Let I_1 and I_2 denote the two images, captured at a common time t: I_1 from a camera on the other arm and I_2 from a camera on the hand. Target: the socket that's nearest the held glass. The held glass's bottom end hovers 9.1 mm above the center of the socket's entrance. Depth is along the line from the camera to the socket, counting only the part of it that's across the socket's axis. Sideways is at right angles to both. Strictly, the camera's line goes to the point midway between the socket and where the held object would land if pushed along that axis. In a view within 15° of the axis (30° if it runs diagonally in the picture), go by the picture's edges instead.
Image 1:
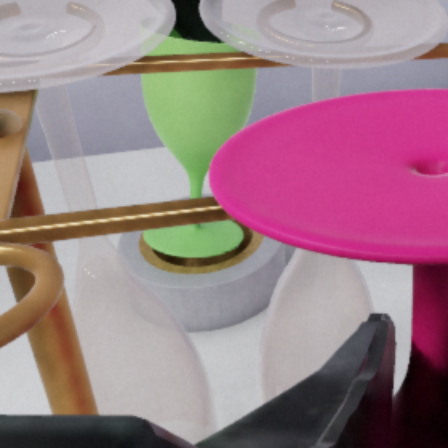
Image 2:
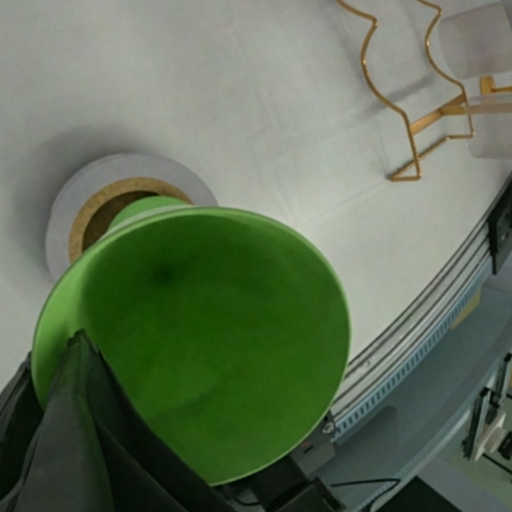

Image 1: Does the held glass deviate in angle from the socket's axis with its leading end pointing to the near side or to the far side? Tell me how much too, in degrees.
8 degrees to the near side

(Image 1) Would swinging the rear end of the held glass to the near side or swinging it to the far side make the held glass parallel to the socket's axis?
Near side

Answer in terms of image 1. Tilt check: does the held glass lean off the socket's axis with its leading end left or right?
Left

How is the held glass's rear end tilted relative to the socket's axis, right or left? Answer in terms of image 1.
Right

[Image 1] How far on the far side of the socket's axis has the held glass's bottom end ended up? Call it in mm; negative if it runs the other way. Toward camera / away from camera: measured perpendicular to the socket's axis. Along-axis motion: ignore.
-9.9

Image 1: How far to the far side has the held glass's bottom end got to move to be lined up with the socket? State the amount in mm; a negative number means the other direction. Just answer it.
9.9

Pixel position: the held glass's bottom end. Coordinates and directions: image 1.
[194, 235]

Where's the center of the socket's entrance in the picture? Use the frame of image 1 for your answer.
[202, 236]

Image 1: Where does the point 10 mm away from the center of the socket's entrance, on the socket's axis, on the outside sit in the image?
[201, 226]

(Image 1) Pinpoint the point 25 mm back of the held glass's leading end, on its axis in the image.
[195, 207]

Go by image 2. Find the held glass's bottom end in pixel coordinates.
[159, 252]

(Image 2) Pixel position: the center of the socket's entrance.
[139, 247]

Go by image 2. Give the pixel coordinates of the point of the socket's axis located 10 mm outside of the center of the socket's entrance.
[142, 251]

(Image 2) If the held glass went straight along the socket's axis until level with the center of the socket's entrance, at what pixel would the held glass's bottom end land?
[156, 248]

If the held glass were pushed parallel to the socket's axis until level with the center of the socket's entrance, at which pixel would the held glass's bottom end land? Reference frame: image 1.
[195, 244]

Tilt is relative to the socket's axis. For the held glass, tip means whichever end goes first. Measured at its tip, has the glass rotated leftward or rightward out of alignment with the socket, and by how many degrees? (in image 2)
Rightward, 11°

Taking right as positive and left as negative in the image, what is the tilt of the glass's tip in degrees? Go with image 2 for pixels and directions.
11°
